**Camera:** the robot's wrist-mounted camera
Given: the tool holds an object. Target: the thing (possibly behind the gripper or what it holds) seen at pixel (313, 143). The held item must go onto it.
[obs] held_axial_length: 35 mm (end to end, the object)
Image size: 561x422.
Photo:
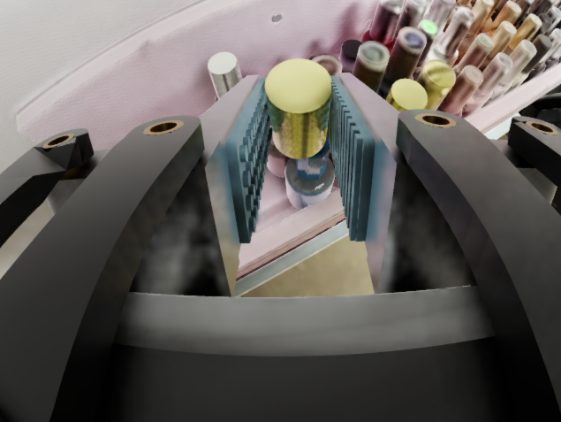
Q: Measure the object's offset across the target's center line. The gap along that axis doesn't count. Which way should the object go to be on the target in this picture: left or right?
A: right

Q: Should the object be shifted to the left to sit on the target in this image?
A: No

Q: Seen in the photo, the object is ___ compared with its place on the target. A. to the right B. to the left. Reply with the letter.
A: B

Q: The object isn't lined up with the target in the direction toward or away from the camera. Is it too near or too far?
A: Too near
